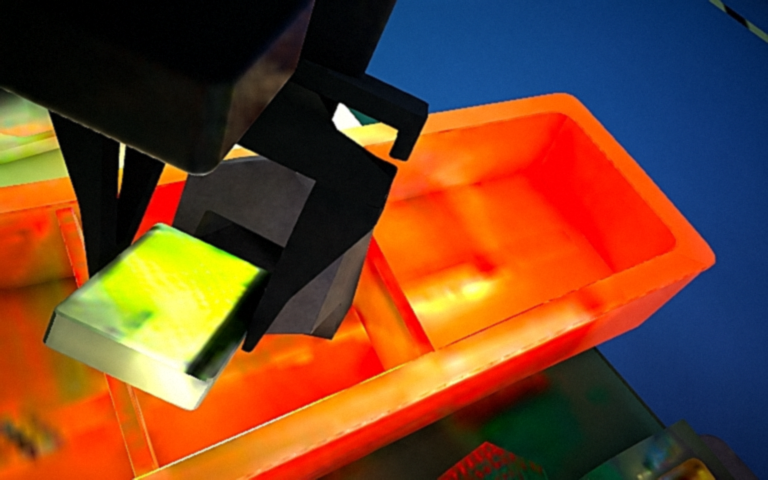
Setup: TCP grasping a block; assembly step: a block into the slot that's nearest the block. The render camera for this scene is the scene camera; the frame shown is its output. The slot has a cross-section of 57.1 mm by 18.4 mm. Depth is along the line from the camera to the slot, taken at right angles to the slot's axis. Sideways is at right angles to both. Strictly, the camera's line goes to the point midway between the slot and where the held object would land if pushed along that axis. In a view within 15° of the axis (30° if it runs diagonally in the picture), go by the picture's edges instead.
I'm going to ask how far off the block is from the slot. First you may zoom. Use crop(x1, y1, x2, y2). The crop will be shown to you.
crop(10, 110, 380, 480)
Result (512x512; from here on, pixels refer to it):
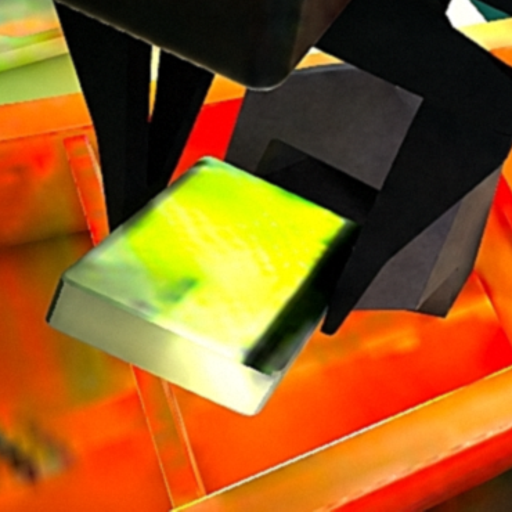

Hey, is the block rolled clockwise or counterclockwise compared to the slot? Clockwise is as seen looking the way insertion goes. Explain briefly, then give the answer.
Across its leading end, its midline runs from (194, 172) to (367, 251)
Matched to the slot, that would run from (194, 175) to (368, 249)
So it's rolled about 2° clockwise
Final answer: clockwise

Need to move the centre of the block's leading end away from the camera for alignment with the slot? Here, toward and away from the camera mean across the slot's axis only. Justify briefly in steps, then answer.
Leading end at (281, 212), slot at (332, 195)
Gap along the axis ≈ 34.5 mm
Pushed straight in, it lands at (335, 184)
Its miss has a component of 7.4 px towards the camera
Scale that way ≈ 2.71 px/mm
Offset = 7.4 / 2.71 = 2.7 mm
Final answer: yes

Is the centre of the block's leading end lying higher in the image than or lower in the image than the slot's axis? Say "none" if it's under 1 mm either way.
higher

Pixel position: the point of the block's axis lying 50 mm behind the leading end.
(188, 312)

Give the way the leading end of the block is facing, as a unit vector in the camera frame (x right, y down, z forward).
[0.18, -0.44, 0.88]

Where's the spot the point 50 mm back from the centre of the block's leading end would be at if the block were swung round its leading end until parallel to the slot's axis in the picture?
(170, 268)

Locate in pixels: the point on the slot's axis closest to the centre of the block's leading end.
(278, 224)

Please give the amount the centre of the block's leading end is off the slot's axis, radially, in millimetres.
3.9 mm

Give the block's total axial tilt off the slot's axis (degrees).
13°
